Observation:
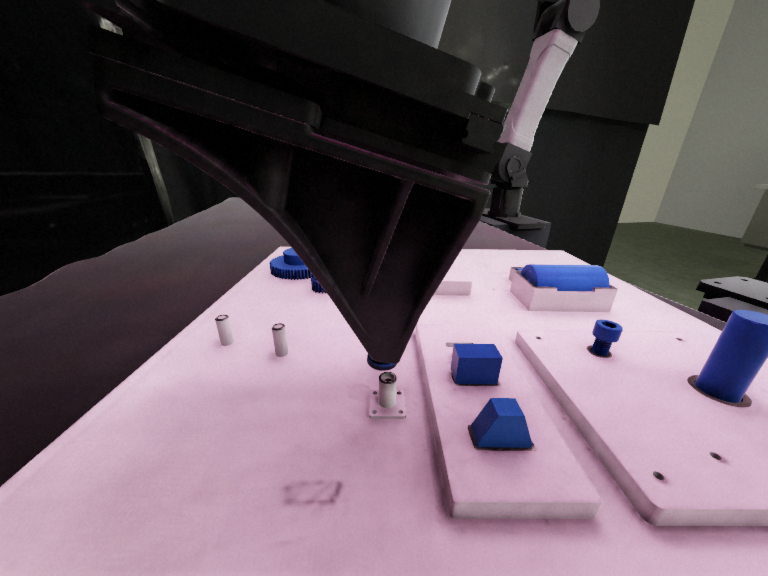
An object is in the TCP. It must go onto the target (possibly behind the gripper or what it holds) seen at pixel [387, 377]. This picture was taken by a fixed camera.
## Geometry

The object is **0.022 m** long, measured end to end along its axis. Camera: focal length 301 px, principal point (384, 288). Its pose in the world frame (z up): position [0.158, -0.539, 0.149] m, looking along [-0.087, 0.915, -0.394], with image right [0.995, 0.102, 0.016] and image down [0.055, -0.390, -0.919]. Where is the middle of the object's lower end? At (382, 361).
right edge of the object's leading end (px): (397, 362)
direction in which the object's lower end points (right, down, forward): [-0.05, 0.92, 0.38]
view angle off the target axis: 50 degrees
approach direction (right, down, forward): [-0.02, 0.92, 0.39]
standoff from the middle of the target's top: 6.4 mm
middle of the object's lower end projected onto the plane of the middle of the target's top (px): (382, 372)

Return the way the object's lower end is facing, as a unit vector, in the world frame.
[-0.03, -0.02, -1.00]

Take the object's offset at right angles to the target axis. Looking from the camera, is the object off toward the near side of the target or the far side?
Far side

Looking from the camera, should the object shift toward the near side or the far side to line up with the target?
Near side

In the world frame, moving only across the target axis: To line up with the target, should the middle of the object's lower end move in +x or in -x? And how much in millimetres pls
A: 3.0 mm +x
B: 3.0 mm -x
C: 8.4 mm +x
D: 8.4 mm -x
A

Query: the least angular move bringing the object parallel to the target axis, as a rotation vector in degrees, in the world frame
[1, -2, 0]
